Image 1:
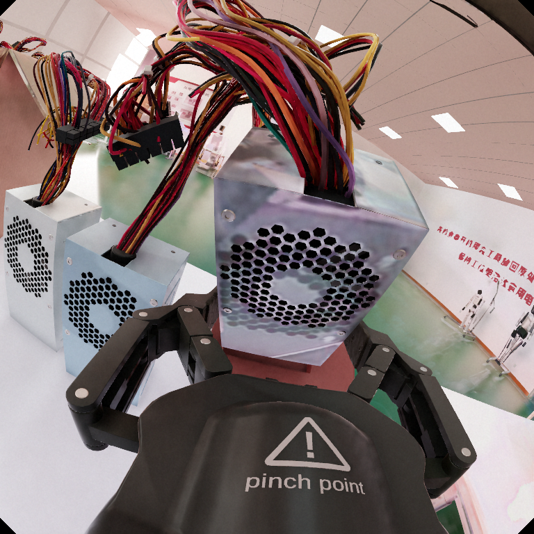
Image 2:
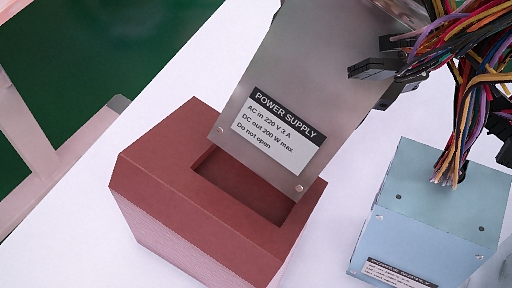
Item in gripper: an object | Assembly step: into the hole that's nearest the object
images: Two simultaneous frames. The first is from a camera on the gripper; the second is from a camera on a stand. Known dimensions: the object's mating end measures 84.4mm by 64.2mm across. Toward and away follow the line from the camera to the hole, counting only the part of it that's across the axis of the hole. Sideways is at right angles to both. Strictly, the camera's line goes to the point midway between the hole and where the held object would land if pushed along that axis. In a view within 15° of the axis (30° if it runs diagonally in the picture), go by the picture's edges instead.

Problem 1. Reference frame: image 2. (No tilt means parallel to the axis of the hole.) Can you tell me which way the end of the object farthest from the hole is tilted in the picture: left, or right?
Right
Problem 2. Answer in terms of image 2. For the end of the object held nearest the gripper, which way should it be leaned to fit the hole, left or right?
left
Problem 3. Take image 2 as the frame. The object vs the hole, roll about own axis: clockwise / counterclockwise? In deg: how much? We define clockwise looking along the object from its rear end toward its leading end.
0 degrees
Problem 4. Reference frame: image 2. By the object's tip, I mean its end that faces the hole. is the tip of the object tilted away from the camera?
no
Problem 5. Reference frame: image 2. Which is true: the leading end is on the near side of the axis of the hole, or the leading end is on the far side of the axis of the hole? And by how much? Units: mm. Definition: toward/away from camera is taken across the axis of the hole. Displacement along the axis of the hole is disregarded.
4 mm to the far side
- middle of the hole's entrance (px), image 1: [272, 334]
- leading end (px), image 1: [277, 324]
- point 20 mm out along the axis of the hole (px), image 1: [276, 324]
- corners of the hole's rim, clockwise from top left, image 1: [237, 297], [315, 317], [310, 373], [220, 352]
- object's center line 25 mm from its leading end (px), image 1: [282, 310]
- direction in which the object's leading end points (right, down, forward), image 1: [-0.12, 0.64, 0.76]
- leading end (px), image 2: [266, 151]
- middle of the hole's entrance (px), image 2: [251, 176]
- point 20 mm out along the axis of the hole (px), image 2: [260, 159]
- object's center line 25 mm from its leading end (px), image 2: [281, 129]
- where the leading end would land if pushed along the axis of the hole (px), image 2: [253, 174]
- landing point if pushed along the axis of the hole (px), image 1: [270, 337]
